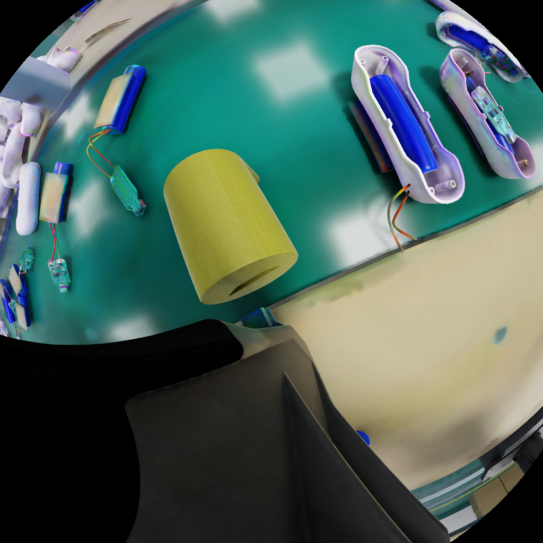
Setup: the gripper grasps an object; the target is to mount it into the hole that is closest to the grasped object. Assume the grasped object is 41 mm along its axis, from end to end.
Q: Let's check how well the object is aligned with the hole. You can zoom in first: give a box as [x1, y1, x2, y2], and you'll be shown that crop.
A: [190, 220, 310, 340]
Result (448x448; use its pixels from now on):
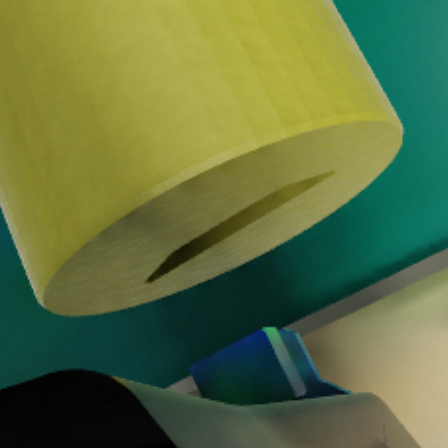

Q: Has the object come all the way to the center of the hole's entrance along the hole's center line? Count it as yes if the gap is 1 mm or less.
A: No

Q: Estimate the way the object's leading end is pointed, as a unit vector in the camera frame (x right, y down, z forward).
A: [-0.44, -0.87, 0.22]

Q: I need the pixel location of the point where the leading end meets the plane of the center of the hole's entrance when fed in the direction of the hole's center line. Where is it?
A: x=193, y=262

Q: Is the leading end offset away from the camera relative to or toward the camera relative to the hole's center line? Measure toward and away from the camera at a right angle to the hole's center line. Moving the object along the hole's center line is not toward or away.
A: Away

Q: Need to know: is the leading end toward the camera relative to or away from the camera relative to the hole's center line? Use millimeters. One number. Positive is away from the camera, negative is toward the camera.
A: 6.6

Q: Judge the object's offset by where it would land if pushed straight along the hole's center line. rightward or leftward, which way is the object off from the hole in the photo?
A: leftward

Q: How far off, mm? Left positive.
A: 4.4 mm

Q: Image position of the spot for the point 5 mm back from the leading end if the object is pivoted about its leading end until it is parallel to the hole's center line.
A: x=255, y=391

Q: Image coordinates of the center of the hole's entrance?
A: x=227, y=228

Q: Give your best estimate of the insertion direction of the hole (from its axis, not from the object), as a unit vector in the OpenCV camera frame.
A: [-0.44, -0.86, 0.24]

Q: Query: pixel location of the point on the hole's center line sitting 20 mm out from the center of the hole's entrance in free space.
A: x=324, y=424

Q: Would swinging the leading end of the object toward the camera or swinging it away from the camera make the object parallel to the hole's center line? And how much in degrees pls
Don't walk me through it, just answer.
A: 1 degree away

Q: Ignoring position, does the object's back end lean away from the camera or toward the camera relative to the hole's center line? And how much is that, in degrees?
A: 1 degree away

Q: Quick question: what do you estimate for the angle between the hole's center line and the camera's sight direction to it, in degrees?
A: 76

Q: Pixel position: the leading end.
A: x=233, y=346

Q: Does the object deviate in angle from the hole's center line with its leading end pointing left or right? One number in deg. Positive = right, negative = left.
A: 0
